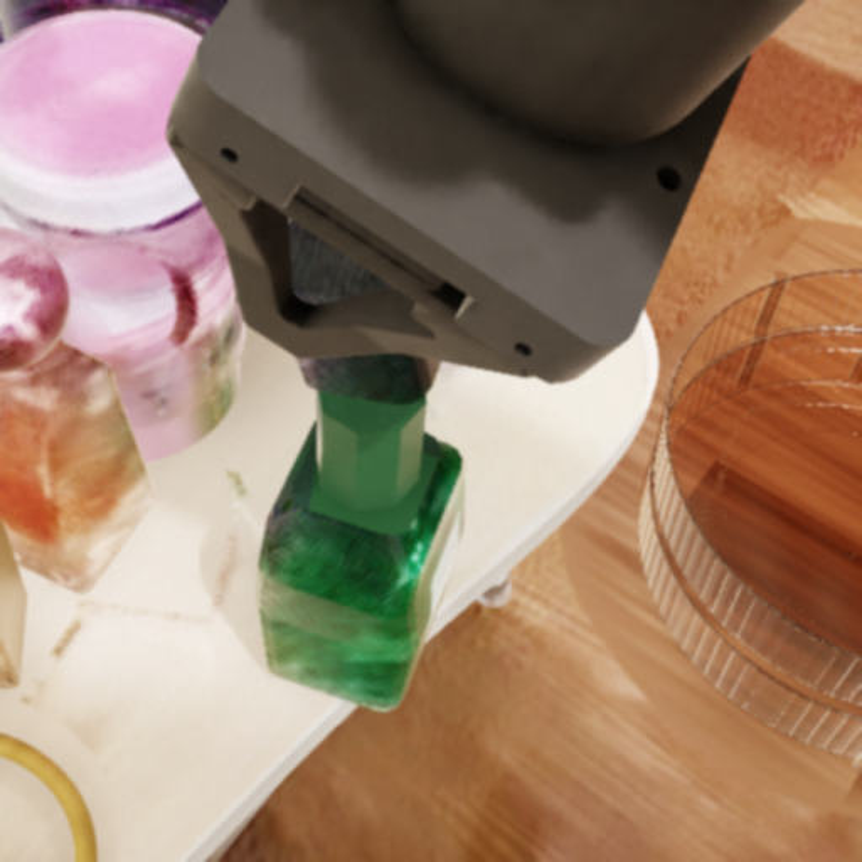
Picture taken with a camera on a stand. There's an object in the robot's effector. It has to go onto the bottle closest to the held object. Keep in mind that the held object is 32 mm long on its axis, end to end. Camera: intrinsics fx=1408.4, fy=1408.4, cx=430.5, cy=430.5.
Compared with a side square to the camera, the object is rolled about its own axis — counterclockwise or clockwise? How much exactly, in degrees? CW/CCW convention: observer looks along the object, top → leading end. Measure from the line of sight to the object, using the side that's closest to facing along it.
clockwise, 33 degrees
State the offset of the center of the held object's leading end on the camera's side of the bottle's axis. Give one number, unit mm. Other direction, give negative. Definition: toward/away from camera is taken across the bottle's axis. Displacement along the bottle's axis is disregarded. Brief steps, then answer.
Leading end at [380, 339], bottle at [371, 389]
Gap along the axis ≈ 9.4 mm
Pushed straight on, it lands at [379, 367]
Its miss has a component of 22.3 px farther from the camera
Scale that way ≈ 3.7 px/mm
Offset = 22.3 / 3.7 = 6.0 mm
Final answer: -6.0
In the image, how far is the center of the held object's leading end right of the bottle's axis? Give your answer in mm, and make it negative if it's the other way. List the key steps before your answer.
Leading end at [380, 339], bottle at [371, 389]
Gap along the axis ≈ 9.4 mm
Pushed straight on, it lands at [379, 367]
Its miss has a component of 6.2 px right
Scale that way ≈ 4.71 px/mm
Offset = 6.2 / 4.71 = 1.3 mm
Final answer: 1.3
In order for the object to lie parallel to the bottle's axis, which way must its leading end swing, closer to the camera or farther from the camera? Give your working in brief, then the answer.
Leading end at [380, 339]
20 mm back along its center line: [361, 278]
If it were straight, that would be at [384, 274]
The difference has a component of 3.1 px closer to the camera
At about 3.78 px/mm, that's 3.1 / 3.78 = 0.8 mm
Its top leans asin(0.8 / 20) = 2° that way, so its leading end points farther from the camera
Final answer: closer
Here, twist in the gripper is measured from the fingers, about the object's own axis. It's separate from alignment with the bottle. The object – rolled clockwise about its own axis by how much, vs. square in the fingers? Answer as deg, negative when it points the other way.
-5
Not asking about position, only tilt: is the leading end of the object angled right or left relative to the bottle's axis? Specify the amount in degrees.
right, 13 degrees
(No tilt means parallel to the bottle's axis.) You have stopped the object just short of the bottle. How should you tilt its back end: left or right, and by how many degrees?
Right, 13°
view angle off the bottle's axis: 38 degrees
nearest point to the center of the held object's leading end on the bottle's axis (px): [373, 361]
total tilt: 13 degrees
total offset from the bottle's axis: 6.2 mm
